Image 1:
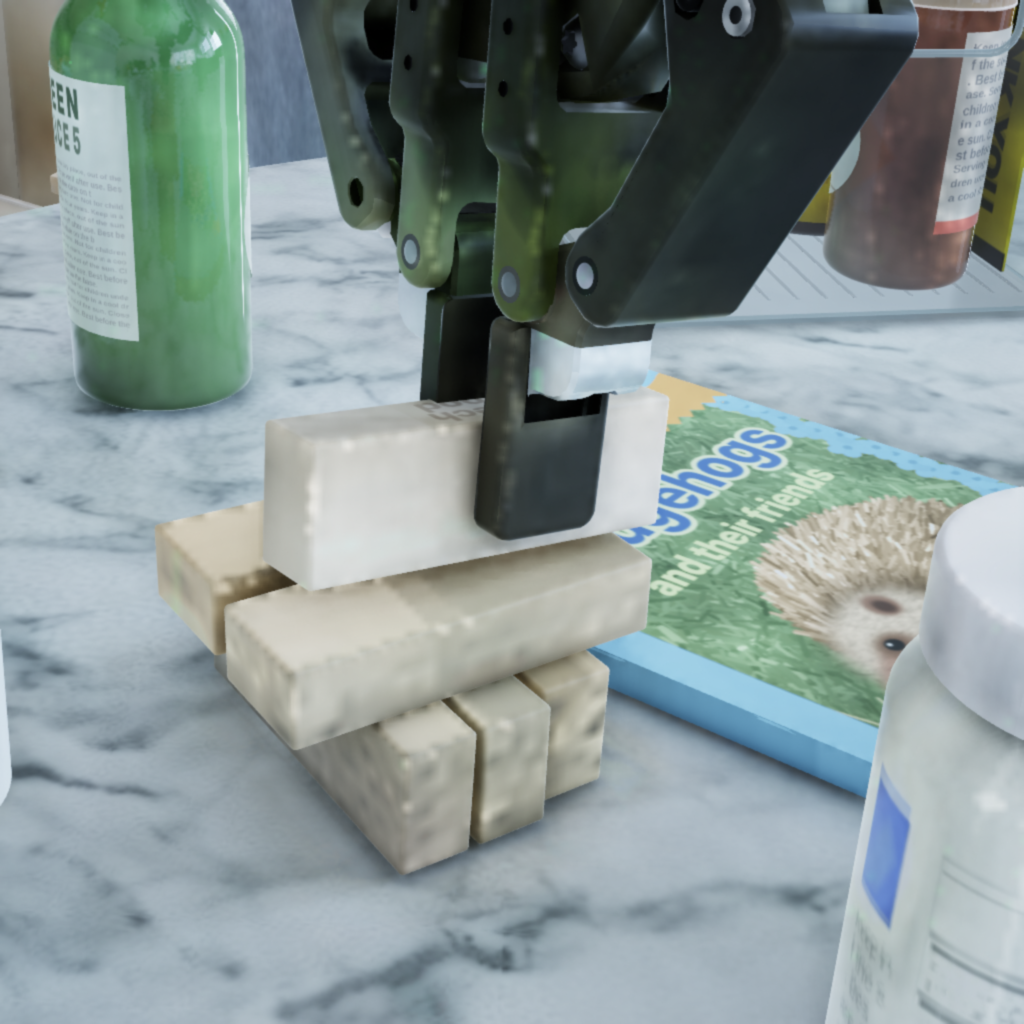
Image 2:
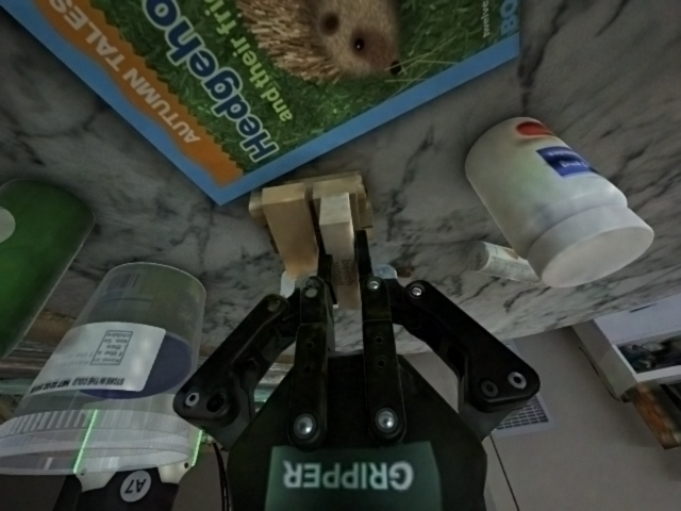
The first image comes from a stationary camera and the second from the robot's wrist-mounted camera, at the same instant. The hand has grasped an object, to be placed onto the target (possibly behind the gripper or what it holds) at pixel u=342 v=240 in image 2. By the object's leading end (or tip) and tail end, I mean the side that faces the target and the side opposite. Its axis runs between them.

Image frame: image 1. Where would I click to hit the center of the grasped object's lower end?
(469, 542)

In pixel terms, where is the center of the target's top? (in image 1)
(446, 580)

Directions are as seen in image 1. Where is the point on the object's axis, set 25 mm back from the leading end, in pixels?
(479, 406)

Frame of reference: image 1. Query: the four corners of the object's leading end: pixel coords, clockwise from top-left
(261, 561), (605, 499), (656, 525), (307, 593)

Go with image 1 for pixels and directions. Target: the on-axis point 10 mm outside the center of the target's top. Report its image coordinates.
(447, 530)

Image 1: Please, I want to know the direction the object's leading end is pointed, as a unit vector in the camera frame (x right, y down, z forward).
[-0.08, 0.94, 0.34]

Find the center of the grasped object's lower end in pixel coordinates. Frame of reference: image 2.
(343, 243)

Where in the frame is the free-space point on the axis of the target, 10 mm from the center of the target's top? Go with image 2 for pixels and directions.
(343, 251)

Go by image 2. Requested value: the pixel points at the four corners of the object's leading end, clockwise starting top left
(320, 194), (348, 191), (360, 279), (339, 281)

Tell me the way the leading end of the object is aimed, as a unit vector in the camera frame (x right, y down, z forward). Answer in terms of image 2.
[0.00, -0.71, 0.71]

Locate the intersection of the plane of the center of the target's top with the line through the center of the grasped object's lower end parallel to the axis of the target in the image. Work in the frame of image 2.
(341, 235)

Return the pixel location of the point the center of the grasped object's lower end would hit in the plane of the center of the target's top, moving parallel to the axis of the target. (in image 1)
(468, 574)

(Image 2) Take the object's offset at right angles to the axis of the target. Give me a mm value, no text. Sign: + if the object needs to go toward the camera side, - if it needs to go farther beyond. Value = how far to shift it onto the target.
-4.5

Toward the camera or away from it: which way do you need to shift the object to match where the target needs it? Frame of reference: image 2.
Away

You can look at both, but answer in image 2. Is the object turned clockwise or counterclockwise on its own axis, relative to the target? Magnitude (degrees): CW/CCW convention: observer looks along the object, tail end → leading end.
counterclockwise, 1 deg

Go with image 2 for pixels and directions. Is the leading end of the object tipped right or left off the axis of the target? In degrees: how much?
right, 5 deg

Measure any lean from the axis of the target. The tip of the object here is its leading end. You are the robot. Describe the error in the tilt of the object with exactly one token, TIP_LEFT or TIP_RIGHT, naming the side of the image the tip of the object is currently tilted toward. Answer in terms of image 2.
TIP_RIGHT

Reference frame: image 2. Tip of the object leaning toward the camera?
No

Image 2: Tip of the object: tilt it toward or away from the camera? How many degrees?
Toward, 6°
